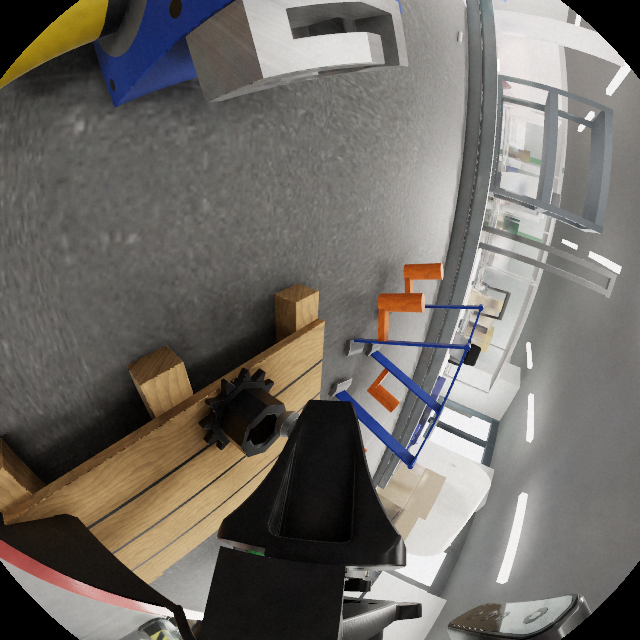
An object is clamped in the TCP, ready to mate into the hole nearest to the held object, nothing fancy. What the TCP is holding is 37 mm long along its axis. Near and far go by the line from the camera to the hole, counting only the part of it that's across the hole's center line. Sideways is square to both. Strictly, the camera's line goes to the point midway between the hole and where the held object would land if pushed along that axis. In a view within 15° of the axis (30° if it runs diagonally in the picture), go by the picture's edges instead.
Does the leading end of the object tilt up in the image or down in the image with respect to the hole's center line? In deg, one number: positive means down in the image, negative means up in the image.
1

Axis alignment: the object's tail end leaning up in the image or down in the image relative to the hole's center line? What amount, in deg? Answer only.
1° up

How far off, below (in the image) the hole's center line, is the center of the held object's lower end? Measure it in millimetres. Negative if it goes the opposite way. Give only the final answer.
-12

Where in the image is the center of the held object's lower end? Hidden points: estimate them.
(281, 419)

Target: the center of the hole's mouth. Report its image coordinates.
(264, 431)

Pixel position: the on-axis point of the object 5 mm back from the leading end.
(288, 424)

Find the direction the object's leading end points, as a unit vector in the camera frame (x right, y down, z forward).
[-0.81, -0.32, 0.50]

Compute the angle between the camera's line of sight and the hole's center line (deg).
62

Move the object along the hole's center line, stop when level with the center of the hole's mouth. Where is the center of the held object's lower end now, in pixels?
(273, 413)
